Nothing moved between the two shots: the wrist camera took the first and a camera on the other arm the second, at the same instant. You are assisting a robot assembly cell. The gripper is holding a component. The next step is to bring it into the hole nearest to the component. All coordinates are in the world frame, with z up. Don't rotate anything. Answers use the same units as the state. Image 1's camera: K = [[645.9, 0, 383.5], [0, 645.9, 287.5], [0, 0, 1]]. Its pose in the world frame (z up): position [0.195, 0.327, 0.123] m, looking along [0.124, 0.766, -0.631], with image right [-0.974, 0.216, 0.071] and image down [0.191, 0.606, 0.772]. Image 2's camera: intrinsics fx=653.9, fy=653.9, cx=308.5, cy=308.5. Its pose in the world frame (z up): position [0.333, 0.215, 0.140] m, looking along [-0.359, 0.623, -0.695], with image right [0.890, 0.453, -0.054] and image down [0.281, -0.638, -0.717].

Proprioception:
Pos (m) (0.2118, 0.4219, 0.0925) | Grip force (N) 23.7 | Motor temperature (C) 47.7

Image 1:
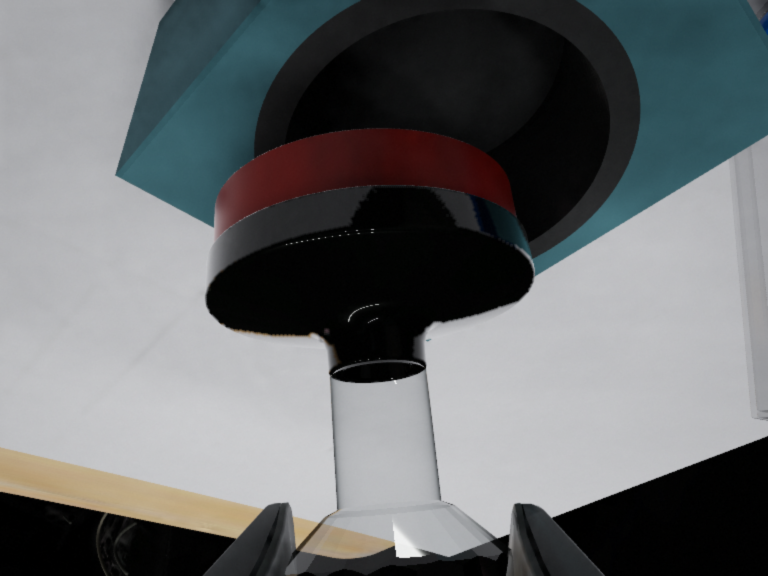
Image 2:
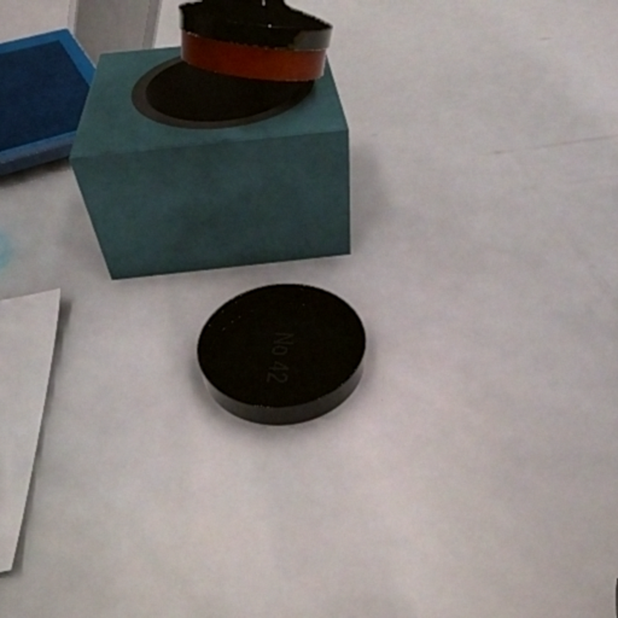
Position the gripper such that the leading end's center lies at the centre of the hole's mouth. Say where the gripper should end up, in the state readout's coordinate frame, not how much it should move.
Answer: (0.1966, 0.4238, 0.0822)

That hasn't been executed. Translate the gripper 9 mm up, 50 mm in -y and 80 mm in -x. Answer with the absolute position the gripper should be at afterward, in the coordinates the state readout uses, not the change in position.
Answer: (0.1318, 0.3719, 0.1015)
